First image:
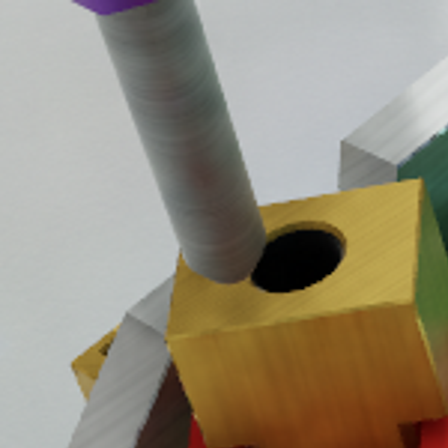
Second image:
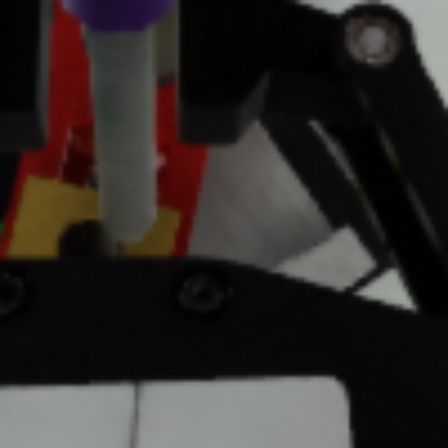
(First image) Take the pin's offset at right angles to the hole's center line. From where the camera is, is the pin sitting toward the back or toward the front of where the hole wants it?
front
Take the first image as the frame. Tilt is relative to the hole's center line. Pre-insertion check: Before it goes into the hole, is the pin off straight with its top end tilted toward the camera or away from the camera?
Its top end is tilted 22° toward the camera.
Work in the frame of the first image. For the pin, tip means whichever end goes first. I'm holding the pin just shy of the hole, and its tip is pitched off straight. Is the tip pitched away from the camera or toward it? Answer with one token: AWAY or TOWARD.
AWAY
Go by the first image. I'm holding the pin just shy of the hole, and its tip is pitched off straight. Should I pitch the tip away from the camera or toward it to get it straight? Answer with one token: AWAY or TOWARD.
TOWARD
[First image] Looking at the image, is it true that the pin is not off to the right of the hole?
Yes
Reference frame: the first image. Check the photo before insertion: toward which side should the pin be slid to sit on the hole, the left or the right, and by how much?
The right, 5.8 mm
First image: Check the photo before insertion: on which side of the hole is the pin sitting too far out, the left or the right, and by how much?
The left, 5.8 mm
